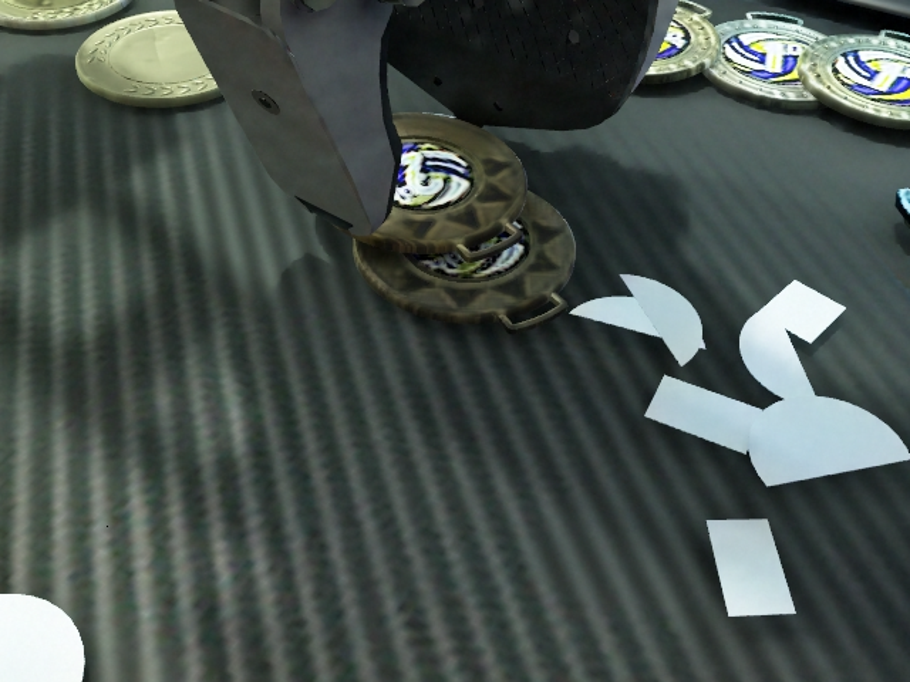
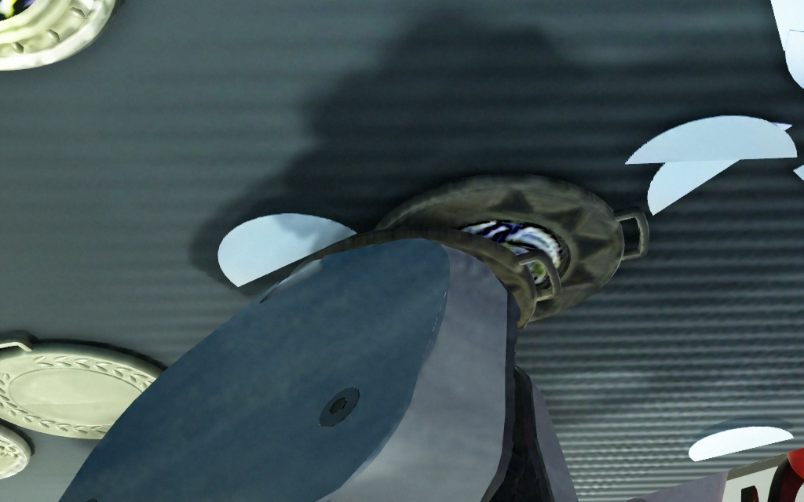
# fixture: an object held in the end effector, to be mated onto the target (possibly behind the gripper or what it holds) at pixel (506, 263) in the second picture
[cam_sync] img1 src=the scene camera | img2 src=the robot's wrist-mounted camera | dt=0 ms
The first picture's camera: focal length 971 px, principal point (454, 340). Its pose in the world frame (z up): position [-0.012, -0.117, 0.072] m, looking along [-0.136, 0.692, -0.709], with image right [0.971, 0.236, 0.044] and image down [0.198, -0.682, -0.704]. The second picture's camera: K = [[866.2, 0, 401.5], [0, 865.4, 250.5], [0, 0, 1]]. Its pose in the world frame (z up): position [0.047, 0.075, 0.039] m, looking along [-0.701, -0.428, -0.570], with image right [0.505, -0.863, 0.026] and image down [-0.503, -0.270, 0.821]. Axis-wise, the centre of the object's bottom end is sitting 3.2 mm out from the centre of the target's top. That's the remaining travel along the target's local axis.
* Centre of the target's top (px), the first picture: (470, 244)
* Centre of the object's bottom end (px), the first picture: (424, 188)
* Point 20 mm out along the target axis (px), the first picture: (477, 143)
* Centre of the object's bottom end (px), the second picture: (419, 300)
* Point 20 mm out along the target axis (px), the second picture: (520, 388)
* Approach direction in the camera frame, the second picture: [-0.03, -0.82, 0.57]
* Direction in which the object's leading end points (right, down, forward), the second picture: [-0.06, -0.81, 0.59]
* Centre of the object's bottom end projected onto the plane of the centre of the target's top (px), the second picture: (418, 282)
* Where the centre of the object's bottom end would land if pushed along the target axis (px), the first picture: (423, 203)
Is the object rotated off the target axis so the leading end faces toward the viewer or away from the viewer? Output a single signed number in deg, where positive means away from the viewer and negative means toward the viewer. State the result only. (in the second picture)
1
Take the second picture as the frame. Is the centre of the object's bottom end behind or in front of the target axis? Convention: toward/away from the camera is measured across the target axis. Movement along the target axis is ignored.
Behind
